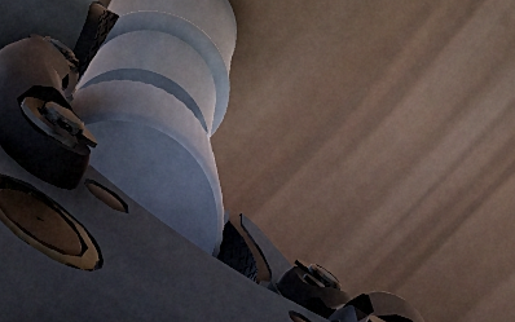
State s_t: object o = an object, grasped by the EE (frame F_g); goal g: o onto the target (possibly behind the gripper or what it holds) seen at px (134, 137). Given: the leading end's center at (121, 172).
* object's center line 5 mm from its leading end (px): (120, 181)
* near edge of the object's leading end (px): (149, 83)
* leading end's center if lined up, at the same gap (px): (119, 182)
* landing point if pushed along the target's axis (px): (136, 128)
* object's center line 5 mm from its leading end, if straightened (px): (117, 186)

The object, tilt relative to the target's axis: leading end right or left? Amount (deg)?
left, 4°

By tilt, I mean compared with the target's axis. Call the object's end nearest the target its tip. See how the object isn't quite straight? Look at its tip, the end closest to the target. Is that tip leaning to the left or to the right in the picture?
Left

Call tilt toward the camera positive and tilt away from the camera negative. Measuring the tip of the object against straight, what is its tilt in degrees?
-13°

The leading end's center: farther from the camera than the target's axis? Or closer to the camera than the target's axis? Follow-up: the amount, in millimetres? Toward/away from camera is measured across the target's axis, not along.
closer, 2.2 mm

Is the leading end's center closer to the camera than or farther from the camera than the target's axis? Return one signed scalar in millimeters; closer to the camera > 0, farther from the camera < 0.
+2.2
